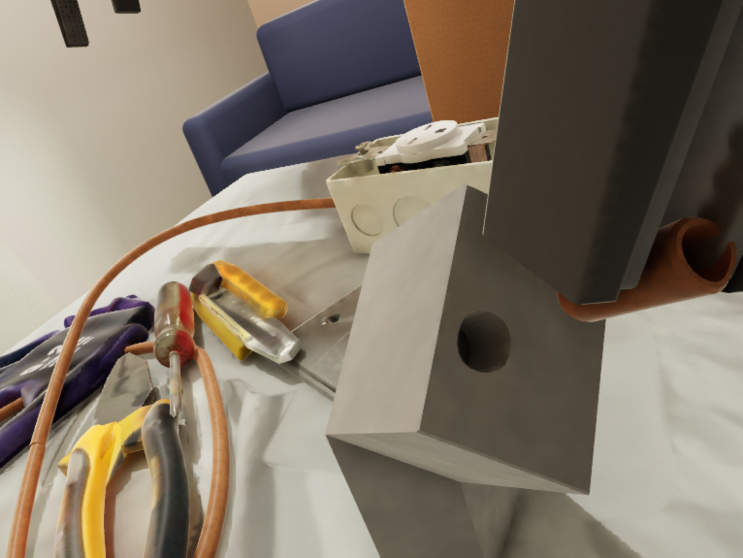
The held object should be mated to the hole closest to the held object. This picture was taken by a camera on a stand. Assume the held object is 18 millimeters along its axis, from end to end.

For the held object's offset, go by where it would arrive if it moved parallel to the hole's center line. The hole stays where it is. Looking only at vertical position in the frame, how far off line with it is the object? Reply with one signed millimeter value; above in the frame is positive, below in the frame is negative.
+3.3 mm
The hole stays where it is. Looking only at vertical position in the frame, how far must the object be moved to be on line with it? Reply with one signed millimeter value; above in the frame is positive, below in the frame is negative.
-3.3 mm
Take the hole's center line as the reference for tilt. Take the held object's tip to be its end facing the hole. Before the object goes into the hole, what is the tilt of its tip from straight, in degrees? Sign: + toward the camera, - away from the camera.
-6.9°
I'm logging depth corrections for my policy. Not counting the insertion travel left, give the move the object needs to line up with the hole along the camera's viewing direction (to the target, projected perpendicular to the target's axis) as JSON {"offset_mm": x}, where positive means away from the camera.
{"offset_mm": 1.5}
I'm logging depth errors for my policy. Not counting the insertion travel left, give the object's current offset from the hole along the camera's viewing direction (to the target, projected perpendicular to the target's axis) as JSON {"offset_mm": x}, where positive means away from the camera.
{"offset_mm": -1.5}
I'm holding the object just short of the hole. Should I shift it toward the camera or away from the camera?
I should shift it away from the camera.
